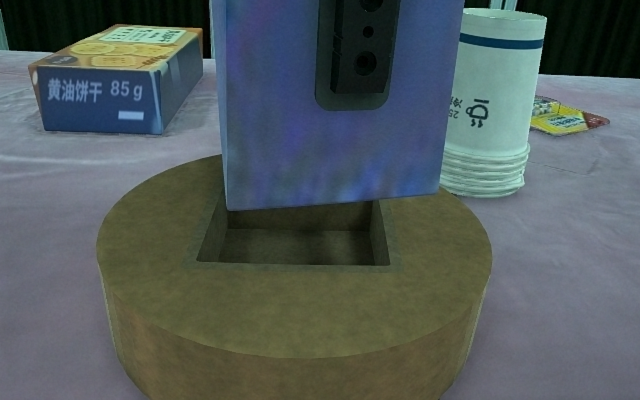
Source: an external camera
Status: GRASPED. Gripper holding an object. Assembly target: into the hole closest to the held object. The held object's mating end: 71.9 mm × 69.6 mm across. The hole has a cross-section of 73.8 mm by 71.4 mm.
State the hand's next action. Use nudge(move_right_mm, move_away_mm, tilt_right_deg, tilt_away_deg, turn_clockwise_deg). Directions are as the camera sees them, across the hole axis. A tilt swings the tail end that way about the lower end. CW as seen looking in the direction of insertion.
nudge(-7.0, 12.5, 1, 0, 11)
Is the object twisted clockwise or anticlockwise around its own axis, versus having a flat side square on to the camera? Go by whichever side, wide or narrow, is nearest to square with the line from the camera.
Anticlockwise
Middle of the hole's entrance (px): [299, 217]
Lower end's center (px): [319, 161]
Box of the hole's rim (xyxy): [195, 178, 396, 269]
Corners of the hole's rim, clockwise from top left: [225, 178], [374, 184], [396, 269], [195, 261]
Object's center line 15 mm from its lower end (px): [320, 123]
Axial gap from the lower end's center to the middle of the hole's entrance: 32 mm
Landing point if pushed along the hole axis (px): [314, 233]
